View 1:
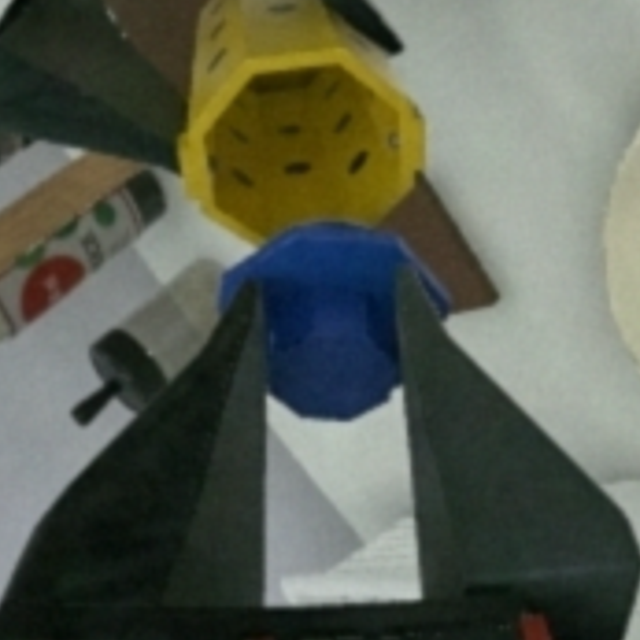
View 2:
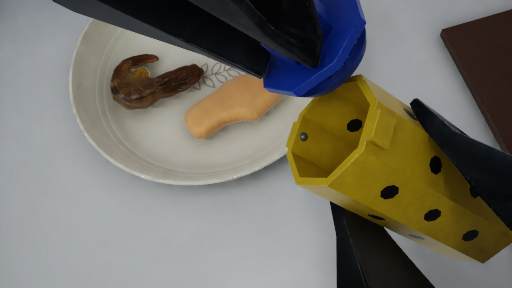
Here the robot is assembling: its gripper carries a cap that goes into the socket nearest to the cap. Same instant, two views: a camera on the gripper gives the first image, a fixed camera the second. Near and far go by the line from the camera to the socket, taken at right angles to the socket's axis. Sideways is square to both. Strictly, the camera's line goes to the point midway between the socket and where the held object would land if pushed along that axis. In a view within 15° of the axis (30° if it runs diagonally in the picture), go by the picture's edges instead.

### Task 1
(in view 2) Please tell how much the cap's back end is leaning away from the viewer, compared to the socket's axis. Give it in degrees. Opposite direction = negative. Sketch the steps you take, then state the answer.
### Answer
If it were straight, the cap would be seen about 60° from end-on
It's seen about 56° from end-on
Its back end leans 60 - 56 = 4° toward the viewer, so its leading end points away from the viewer
Answer: -4

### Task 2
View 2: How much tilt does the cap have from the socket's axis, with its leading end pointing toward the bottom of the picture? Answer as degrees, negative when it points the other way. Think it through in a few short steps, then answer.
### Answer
Leading end at [329, 61]
10 mm back along its center line: [314, 46]
If it were straight, that would be at [311, 49]
The difference has a component of 3.6 px toward the top of the picture
At about 2.63 px/mm, that's 3.6 / 2.63 = 1.4 mm
Its back end leans asin(1.4 / 10) = 8° that way, so its leading end points toward the bottom of the picture
Answer: 8

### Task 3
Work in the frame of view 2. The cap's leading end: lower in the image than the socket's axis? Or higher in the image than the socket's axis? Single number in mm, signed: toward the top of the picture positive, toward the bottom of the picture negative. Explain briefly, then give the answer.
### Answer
Leading end at [329, 61], socket at [327, 130]
Gap along the axis ≈ 7.1 mm
Pushed straight in, it lands at [342, 69]
Its miss has a component of 59.3 px toward the top of the picture
Scale that way ≈ 2.55 px/mm
Offset = 59.3 / 2.55 = 23.3 mm
Answer: 23.3

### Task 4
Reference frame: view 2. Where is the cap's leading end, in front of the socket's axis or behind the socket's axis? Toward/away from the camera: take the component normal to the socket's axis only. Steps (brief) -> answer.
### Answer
View 2: leading end at [329, 61], socket at [327, 130]
View 1: leading end at [330, 283], socket at [305, 158]
Let g be the gap along the axis, d the offset away from view 2's camera, and s the offset downward in view 2
s ≈ -23.3 mm
In view 2 it looks 13.0 mm out along the axis: 0.83 g + 0.56 d + 0.04 s = 13.0
In view 1 it looks -0.9 mm across the axis (right is positive): 0.83 d + 0.55 s = -0.9
Solving: g = 7.1 mm, d = 14.4 mm
Answer: Behind

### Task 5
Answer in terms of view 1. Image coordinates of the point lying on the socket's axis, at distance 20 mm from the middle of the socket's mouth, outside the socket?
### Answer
[315, 203]

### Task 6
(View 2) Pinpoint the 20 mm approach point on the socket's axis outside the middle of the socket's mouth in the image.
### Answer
[288, 107]

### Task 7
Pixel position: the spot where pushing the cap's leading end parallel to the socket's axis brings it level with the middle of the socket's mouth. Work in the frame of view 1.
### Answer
[326, 266]

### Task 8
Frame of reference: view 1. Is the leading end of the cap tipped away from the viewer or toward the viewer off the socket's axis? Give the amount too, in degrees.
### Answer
4 deg toward

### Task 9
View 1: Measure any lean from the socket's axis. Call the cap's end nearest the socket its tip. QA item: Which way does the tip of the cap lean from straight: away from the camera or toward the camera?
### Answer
The tip leans 4° toward the camera.
